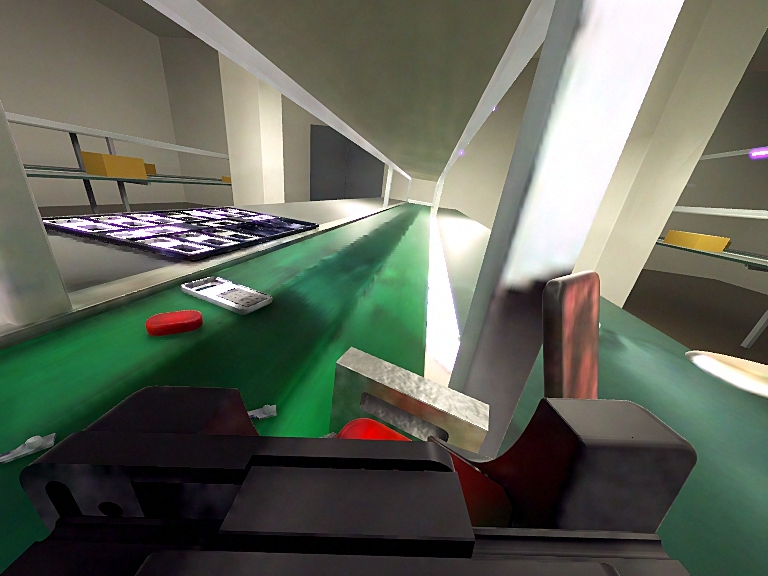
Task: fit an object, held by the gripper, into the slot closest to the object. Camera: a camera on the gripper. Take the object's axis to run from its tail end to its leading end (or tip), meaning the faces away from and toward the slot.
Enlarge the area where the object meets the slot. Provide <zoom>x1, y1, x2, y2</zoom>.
<zoom>280, 300, 460, 480</zoom>
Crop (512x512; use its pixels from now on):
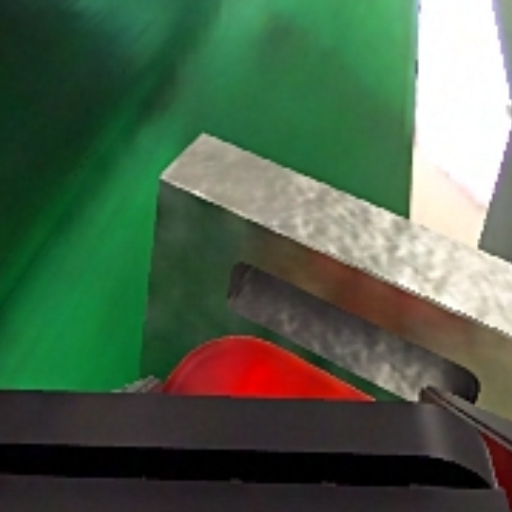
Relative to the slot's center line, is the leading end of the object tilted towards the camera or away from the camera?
towards
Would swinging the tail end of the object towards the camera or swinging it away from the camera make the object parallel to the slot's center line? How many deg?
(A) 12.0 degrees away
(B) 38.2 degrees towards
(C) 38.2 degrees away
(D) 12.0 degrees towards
D
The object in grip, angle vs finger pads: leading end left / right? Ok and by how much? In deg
Can't tell exactly from this view: probably between 9.0 degrees right and 57.0 degrees right. I'd look again from closer, or from another side.
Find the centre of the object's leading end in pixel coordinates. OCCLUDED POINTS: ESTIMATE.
[325, 384]
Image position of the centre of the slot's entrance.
[345, 339]
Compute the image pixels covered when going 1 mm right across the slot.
4.7
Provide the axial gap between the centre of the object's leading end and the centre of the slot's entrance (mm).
12.5 mm
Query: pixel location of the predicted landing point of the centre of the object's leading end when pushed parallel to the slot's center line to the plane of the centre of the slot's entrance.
[346, 338]
